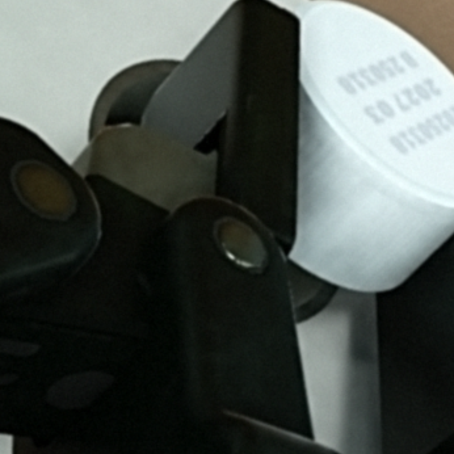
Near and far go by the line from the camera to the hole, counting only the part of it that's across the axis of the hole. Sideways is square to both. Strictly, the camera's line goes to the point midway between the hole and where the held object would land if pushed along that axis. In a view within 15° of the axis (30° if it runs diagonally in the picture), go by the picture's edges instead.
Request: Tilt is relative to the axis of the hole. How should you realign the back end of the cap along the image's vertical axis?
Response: Tilt it down
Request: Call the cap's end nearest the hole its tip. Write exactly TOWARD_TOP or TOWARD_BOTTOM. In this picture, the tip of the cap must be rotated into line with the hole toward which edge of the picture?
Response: TOWARD_TOP
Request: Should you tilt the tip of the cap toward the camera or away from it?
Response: away
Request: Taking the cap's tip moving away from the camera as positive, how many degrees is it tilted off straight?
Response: -6°
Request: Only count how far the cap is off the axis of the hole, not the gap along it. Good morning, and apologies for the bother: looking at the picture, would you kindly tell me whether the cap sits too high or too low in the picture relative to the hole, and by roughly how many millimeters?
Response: Too low, by 6.7 mm
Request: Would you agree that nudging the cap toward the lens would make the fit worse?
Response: No
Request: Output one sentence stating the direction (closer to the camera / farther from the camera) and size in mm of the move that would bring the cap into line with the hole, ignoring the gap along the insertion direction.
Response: Move it 1.8 mm closer to the camera.
